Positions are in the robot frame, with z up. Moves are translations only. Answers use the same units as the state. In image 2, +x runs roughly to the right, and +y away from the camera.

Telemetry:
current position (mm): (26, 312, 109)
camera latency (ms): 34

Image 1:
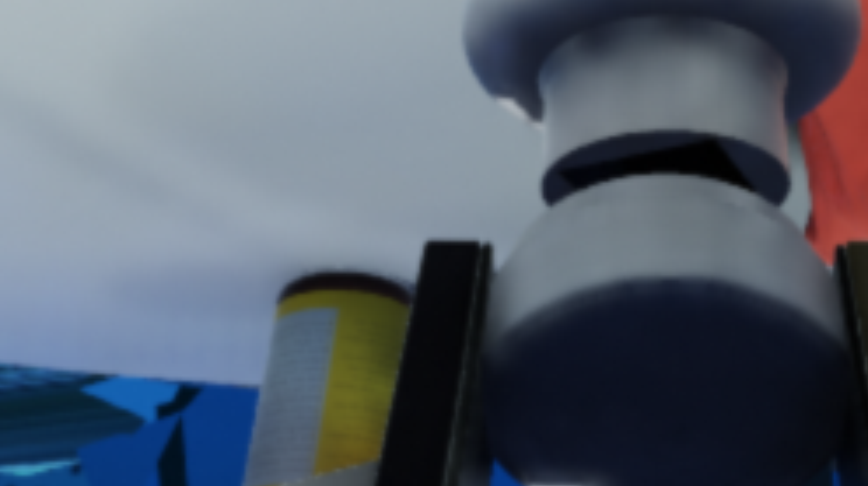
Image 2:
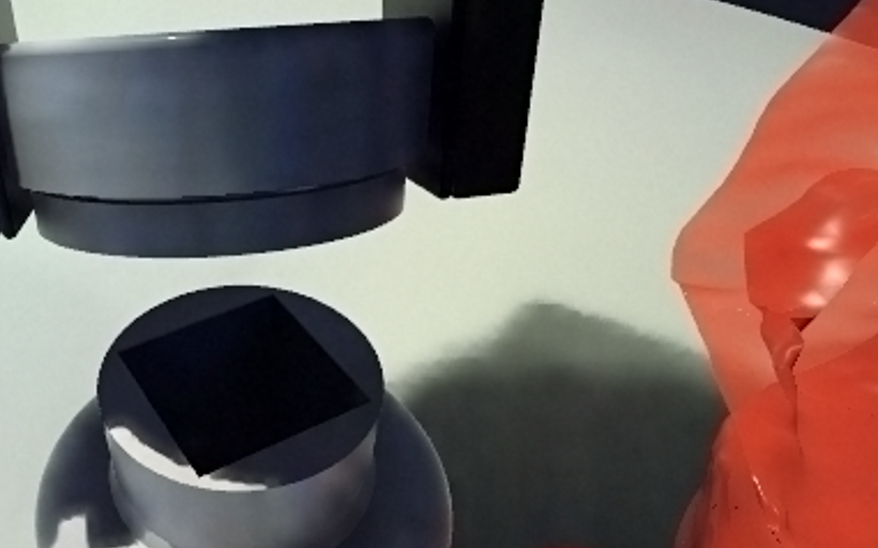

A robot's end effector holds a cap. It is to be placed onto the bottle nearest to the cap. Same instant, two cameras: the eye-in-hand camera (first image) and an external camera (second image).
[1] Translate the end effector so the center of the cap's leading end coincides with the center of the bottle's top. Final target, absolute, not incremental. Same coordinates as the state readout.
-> (27, 304, 93)
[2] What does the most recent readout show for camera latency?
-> 34 ms
